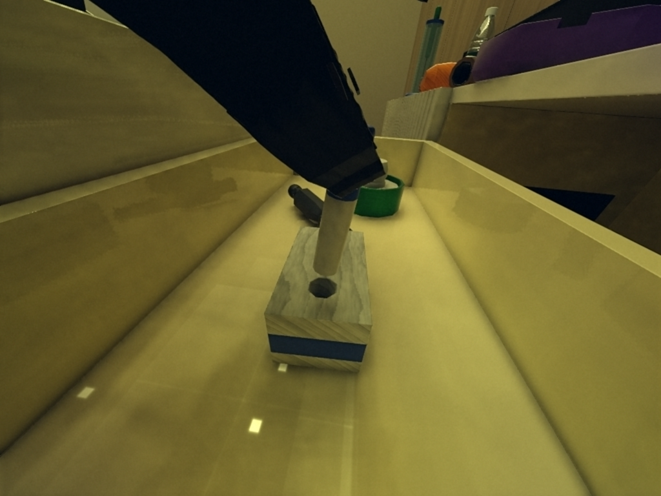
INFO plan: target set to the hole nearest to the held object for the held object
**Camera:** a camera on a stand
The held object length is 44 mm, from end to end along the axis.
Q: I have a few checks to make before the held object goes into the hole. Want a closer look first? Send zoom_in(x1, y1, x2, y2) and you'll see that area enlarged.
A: zoom_in(230, 160, 430, 360)
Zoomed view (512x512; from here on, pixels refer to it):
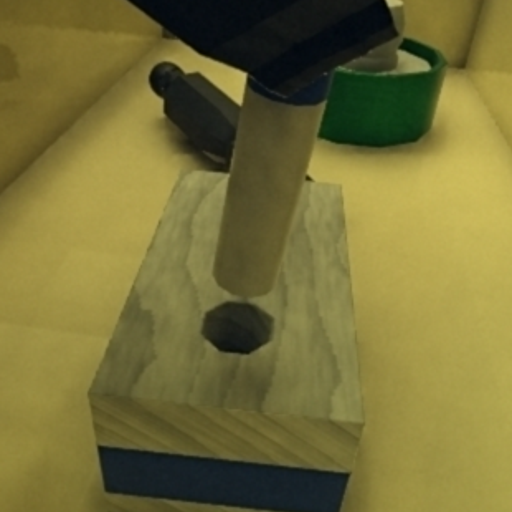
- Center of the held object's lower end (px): (244, 276)
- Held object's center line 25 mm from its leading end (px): (282, 104)
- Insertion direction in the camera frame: [-0.06, 0.83, 0.56]
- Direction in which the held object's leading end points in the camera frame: [-0.18, 0.79, 0.58]
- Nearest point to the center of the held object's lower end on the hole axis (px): (241, 264)
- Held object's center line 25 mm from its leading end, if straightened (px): (255, 98)
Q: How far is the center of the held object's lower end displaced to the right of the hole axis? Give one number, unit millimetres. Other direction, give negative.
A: +0.5
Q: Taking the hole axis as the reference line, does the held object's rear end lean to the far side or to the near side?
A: Near side
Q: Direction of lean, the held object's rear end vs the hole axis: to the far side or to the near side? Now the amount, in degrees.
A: Near side, 2 degrees
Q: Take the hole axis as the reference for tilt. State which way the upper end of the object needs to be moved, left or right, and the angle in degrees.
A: Left, 7 degrees
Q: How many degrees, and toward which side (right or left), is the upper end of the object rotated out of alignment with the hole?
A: 7° to the right
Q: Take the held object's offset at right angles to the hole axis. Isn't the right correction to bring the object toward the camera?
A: No
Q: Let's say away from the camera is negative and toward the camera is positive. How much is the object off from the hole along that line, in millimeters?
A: +2.6 mm
